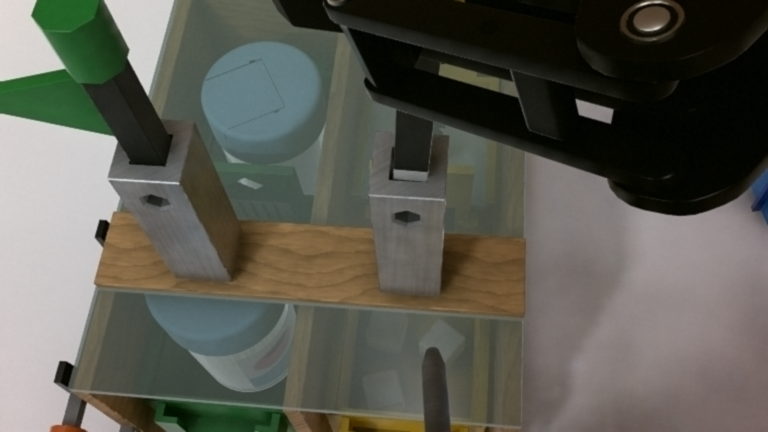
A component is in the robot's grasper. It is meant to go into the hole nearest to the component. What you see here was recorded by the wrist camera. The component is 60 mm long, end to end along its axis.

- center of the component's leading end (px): [432, 350]
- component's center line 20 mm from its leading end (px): [437, 422]
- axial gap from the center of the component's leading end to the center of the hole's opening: 37.2 mm
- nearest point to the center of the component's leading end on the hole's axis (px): [395, 350]
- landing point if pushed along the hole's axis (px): [441, 216]

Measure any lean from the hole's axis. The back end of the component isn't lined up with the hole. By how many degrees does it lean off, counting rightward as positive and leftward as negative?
+6°

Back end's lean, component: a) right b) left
a

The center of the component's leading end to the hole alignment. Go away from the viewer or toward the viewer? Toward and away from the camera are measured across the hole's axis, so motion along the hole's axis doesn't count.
away

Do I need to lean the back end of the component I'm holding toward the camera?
No.

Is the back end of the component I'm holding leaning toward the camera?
Yes.
